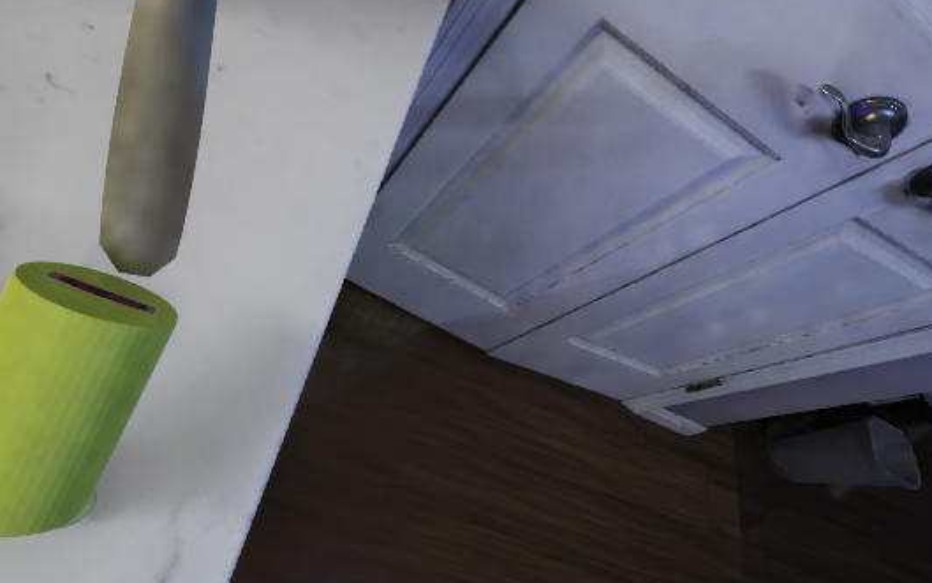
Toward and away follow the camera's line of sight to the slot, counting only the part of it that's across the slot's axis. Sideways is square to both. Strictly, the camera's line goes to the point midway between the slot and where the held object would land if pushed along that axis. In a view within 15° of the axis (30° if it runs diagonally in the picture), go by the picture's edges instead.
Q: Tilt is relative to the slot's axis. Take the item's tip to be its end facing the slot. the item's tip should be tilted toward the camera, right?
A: yes

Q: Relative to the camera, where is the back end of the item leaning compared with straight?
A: Toward the camera

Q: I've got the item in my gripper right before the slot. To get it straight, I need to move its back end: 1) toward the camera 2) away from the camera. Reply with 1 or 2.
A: 2

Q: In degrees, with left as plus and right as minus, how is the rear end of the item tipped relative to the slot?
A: +15°

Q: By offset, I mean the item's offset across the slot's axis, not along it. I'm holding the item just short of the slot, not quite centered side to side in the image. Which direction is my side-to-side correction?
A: Leftward.

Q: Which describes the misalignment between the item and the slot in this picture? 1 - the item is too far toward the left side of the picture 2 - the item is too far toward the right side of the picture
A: 2

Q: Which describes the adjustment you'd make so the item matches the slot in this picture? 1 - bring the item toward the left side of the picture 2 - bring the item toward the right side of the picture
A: 1
